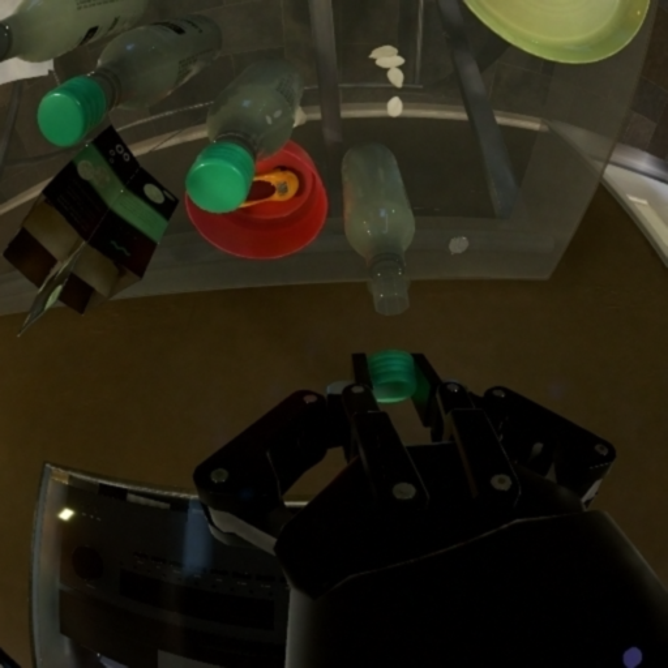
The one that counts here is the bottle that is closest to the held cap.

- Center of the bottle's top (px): (391, 304)
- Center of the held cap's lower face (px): (388, 362)
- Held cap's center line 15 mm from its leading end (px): (391, 389)
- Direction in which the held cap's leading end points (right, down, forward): [-0.01, -0.82, 0.57]
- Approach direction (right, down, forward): [-0.01, -0.84, 0.54]
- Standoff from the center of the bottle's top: 34.0 mm
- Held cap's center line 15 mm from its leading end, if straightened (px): (391, 389)
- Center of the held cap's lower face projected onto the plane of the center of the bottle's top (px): (382, 308)

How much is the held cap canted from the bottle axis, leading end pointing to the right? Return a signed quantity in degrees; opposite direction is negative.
-1

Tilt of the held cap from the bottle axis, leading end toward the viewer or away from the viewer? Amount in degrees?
Away, 2°
